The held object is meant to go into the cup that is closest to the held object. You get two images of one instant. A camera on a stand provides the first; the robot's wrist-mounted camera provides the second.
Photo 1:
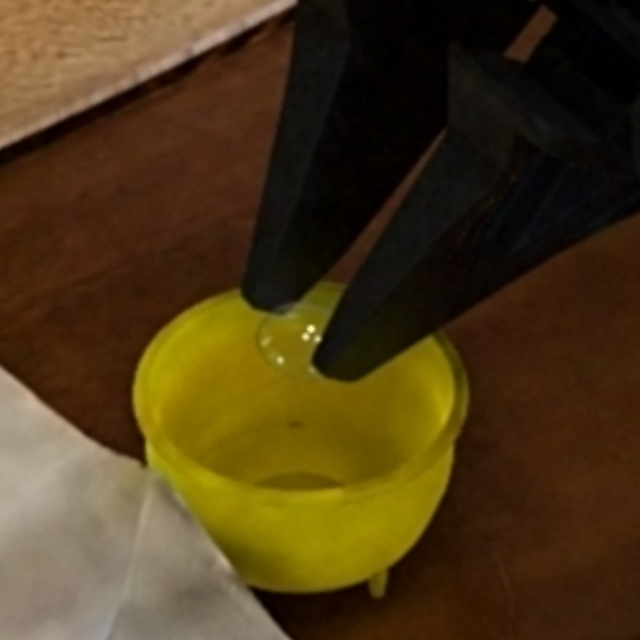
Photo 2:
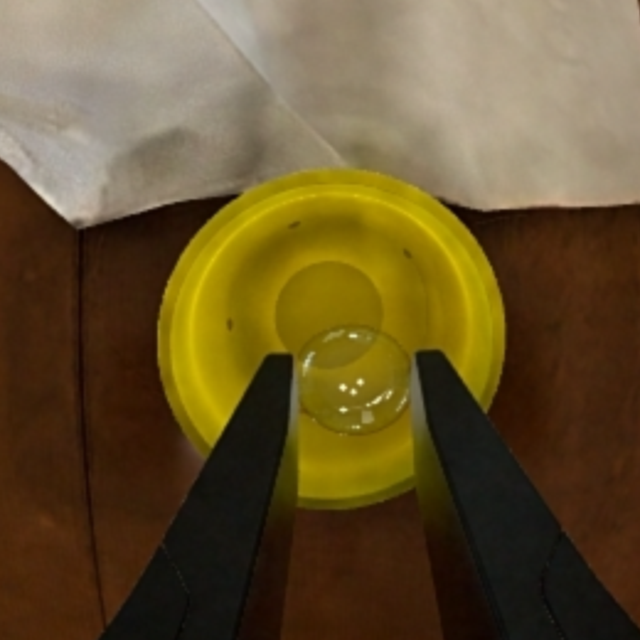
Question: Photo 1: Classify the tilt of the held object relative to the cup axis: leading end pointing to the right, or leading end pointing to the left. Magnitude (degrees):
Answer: 7° left
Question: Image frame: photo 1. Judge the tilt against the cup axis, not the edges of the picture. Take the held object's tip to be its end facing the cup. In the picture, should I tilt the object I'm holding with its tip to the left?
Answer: No
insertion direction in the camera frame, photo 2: [-0.05, -0.04, 1.00]
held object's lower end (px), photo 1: (305, 355)
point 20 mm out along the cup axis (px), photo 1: (299, 303)
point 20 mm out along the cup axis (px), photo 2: (337, 381)
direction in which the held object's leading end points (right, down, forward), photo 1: [-0.08, 0.84, 0.54]
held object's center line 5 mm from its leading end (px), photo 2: (355, 387)
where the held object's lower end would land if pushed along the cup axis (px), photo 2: (351, 368)
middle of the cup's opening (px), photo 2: (333, 349)
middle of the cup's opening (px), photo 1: (300, 386)
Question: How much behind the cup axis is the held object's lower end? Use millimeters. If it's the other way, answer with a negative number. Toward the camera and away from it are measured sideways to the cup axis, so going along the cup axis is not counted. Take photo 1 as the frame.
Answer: 4.3
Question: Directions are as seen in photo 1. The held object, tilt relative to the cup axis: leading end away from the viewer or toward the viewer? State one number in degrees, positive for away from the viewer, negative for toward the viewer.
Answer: -7
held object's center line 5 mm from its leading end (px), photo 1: (308, 332)
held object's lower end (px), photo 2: (352, 373)
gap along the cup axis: 3.7 mm
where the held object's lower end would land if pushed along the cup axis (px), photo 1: (305, 370)
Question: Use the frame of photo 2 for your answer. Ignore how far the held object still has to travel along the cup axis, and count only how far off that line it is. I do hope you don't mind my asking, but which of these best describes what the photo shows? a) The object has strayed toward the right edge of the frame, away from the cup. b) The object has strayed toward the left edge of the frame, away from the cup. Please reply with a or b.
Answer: a
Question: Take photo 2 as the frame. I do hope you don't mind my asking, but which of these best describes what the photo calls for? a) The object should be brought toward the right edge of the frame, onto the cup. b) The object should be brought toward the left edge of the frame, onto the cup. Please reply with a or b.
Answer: b
